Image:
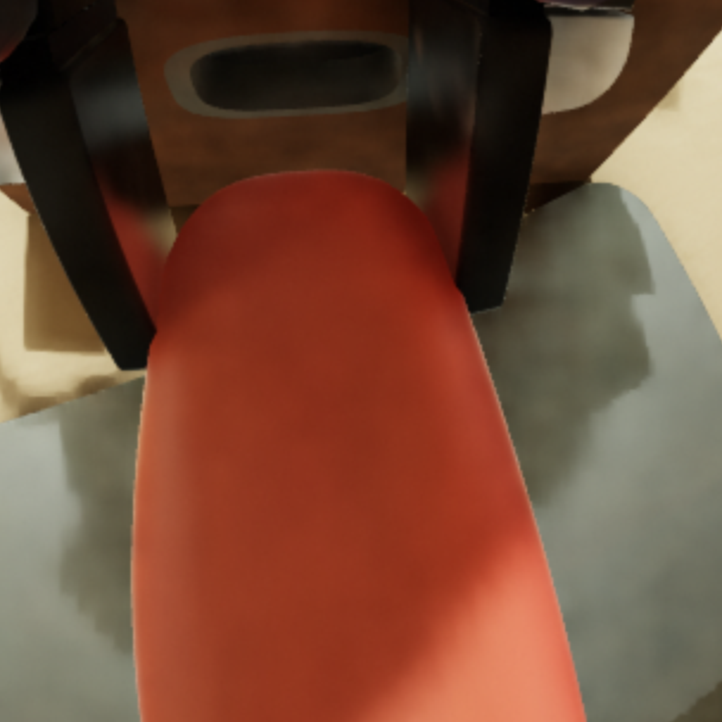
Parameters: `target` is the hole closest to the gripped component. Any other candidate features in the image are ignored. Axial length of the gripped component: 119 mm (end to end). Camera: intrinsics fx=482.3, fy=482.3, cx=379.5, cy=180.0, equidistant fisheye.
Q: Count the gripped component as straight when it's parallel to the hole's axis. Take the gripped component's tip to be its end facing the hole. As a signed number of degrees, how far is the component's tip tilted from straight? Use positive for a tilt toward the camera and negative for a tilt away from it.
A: -16°
